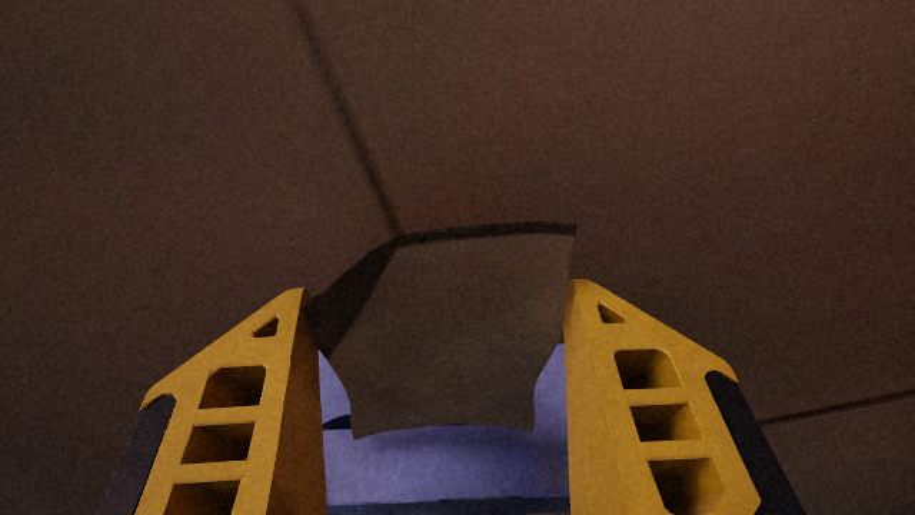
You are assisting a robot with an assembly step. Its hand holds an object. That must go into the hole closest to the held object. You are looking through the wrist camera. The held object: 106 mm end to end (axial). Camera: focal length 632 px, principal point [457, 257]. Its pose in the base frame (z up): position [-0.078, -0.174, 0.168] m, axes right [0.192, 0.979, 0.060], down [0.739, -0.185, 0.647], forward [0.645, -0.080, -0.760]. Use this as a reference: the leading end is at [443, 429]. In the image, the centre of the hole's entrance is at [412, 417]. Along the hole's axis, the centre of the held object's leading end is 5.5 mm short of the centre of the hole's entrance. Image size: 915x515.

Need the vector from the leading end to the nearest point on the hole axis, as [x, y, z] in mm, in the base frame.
[-3.8, -9.4, -6.4]
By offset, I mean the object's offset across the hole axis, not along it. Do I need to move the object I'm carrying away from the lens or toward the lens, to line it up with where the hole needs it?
I need to move it away from the lens.
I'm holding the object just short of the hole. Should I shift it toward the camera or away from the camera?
I should shift it away from the camera.
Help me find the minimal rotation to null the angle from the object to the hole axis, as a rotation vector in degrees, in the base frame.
[0, 0, -1]
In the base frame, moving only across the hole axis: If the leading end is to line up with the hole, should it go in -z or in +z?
-z
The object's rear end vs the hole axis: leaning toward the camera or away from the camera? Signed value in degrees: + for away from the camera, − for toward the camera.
-0.2
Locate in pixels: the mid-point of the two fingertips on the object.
[439, 294]
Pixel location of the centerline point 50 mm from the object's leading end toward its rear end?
[445, 361]
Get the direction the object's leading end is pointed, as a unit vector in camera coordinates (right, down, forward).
[-0.03, 0.57, 0.82]
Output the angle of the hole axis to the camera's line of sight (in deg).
20.9 degrees
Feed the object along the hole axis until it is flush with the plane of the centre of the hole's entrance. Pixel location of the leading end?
[442, 435]
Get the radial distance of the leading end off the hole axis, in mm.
12.0 mm
